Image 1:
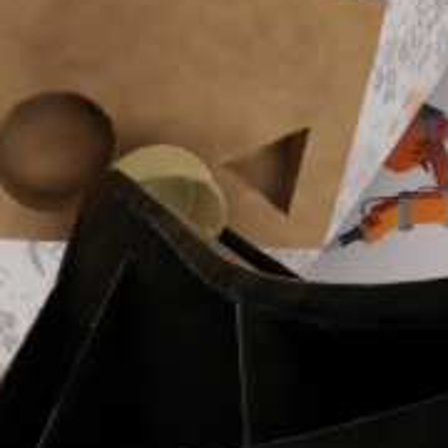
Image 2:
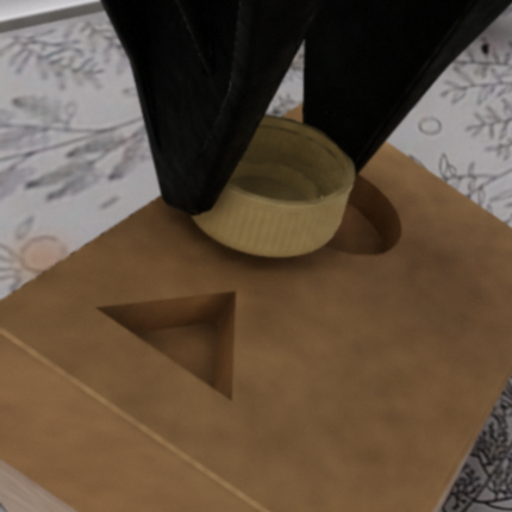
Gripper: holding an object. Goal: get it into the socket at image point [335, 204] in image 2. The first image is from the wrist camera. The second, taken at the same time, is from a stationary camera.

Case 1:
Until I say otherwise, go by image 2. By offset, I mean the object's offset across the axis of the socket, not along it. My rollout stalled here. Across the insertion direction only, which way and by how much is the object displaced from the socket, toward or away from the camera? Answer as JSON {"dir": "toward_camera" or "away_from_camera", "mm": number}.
{"dir": "toward_camera", "mm": 22.9}
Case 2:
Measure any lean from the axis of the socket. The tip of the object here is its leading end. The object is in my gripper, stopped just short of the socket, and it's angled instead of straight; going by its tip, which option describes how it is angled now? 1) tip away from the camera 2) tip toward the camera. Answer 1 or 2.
1
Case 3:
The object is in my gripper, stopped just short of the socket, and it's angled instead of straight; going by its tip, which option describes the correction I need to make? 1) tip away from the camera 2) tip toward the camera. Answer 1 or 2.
2
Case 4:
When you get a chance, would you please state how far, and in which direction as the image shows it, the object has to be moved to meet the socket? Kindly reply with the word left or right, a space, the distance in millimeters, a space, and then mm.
right 11.9 mm
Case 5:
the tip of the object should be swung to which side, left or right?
left
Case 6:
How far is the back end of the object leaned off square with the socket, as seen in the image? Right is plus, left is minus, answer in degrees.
-12°
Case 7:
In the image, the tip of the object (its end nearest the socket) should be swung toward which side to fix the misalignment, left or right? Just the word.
left
